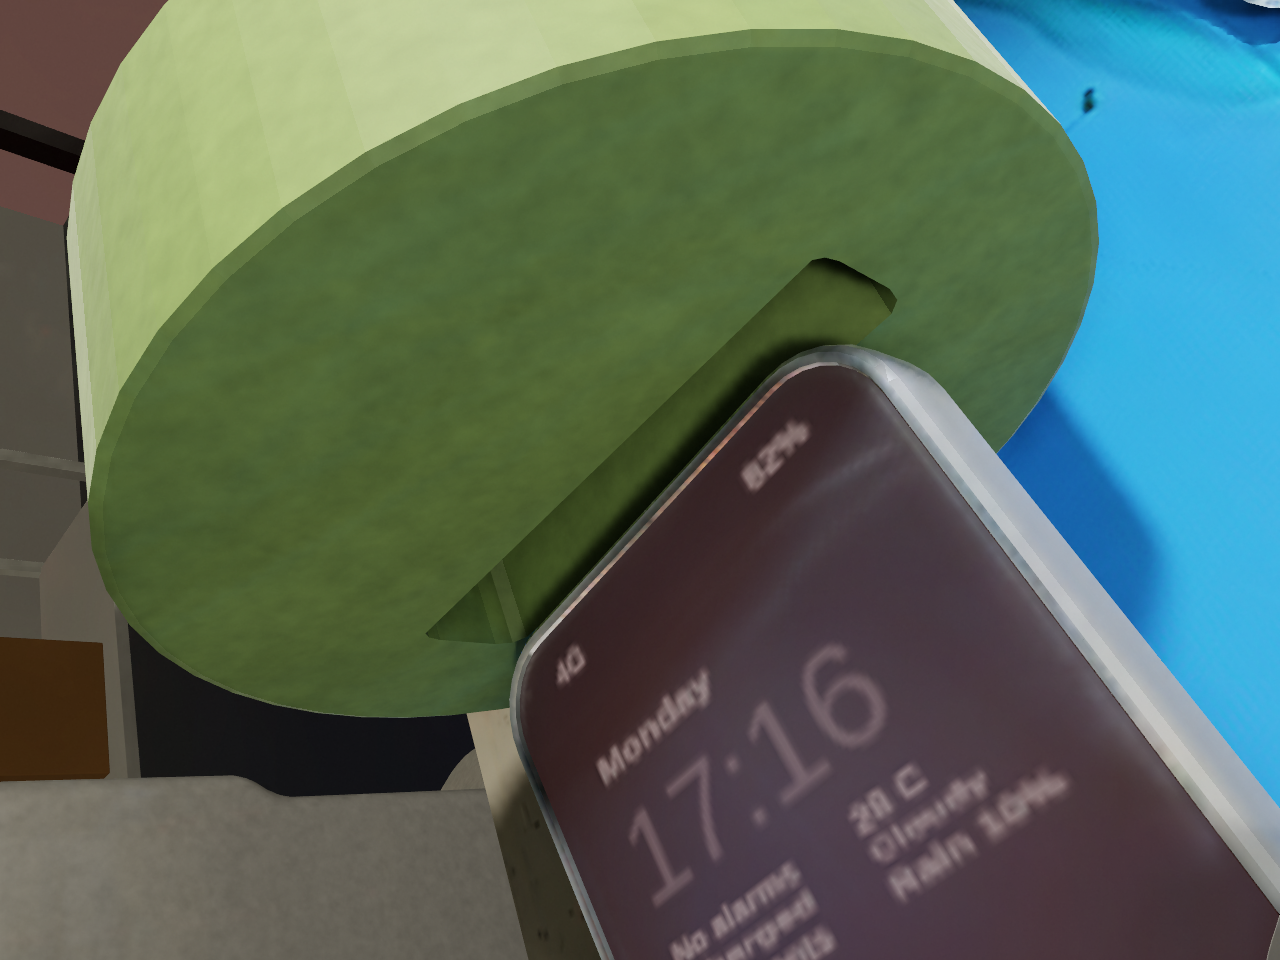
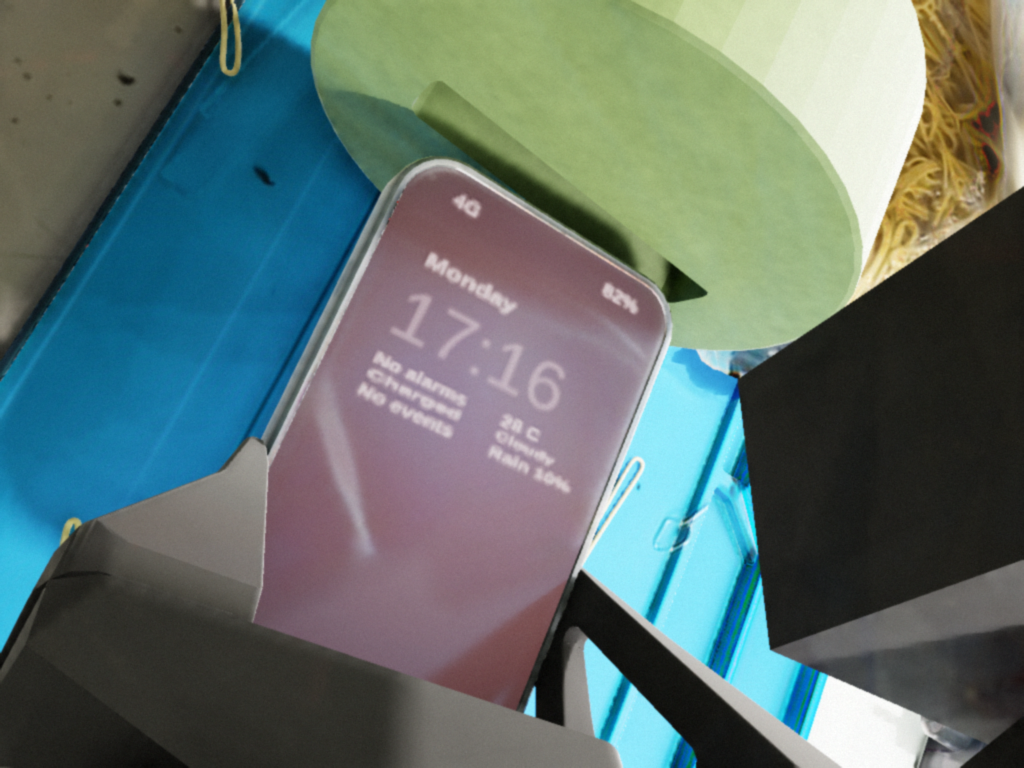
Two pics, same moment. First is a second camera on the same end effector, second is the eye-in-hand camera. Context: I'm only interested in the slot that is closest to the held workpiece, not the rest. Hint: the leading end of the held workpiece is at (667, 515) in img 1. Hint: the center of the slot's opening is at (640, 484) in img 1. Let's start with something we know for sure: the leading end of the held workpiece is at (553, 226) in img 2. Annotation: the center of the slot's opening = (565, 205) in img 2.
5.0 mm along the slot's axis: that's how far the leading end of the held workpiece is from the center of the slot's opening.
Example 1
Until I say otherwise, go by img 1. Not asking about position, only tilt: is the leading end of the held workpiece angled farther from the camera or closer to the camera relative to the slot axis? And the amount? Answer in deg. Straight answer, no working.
Farther, 0.2°
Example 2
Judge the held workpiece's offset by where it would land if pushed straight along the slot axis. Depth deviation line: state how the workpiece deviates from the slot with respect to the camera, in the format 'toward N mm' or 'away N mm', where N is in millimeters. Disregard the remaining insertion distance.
away 1.4 mm
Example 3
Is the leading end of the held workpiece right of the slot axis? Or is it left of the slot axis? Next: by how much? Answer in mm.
Right, 1.7 mm
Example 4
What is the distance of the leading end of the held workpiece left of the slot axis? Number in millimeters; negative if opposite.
-1.7
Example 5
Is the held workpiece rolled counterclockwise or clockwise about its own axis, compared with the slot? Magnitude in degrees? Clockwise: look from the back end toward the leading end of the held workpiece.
Counterclockwise, 1.9°
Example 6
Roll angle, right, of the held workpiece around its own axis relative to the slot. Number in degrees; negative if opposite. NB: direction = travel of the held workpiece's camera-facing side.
-1.9
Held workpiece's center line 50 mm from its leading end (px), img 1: (868, 873)
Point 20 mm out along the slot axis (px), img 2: (528, 277)
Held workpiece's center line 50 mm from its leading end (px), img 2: (466, 424)
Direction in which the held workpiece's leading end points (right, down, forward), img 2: [0.39, -0.90, 0.18]
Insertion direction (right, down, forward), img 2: [0.43, -0.87, 0.26]
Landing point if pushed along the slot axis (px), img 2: (562, 209)
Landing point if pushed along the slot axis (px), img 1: (654, 484)
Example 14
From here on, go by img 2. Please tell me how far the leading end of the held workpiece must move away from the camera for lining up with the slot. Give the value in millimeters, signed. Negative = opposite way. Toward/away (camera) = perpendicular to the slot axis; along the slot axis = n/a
-2.2
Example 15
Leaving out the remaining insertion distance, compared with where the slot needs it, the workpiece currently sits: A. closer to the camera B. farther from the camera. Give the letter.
B
